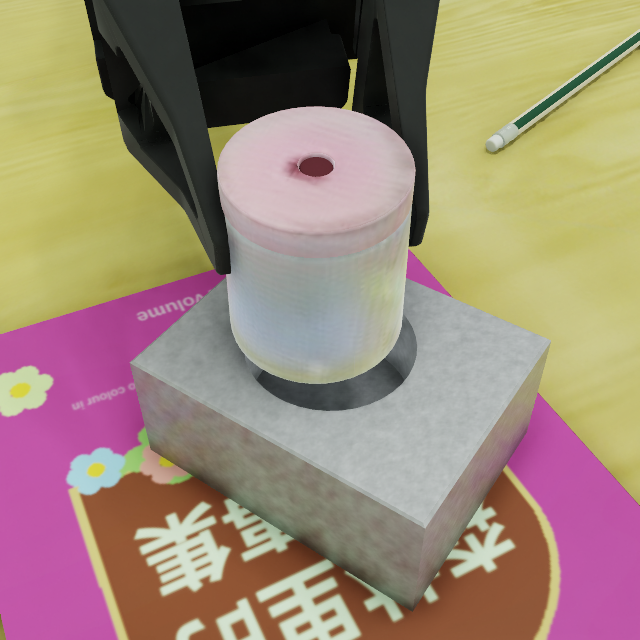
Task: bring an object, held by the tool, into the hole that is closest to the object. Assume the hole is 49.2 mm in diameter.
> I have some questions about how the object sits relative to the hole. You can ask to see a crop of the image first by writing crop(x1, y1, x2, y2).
crop(110, 150, 490, 530)
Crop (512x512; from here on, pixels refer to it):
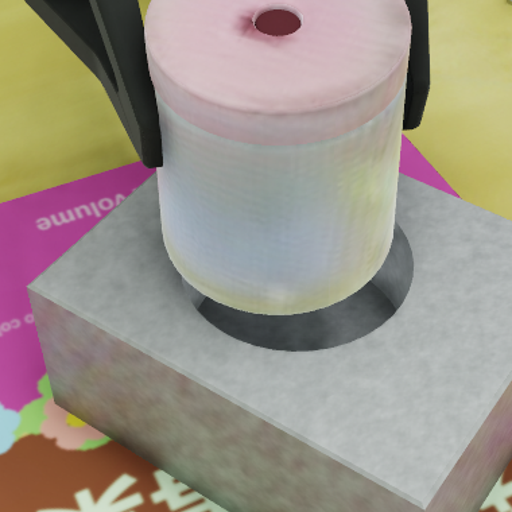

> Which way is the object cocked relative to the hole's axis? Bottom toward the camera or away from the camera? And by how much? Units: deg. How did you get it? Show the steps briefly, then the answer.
If it were straight, the object would be seen about 45° from end-on
It's seen about 41° from end-on
Its tail end leans 45 - 41 = 4° toward the camera, so its bottom points away from the camera
=> away, 4 deg

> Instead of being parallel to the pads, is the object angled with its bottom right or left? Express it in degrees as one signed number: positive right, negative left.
0

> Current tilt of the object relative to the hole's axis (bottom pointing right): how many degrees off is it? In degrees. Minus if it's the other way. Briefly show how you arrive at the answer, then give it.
Bottom at (277, 226)
50 mm back along its center line: (277, 42)
If it were straight, that would be at (275, 30)
The difference has a component of 2.8 px right
At about 5.57 px/mm, that's 2.8 / 5.57 = 0.5 mm
Its tail end leans asin(0.5 / 50) = 1° that way, so its bottom points left
=> -1

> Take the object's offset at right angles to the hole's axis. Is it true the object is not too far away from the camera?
No
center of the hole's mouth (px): (297, 260)
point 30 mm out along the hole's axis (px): (297, 153)
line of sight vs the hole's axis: 43 deg
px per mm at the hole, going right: 4.7
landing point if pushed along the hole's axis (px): (278, 244)
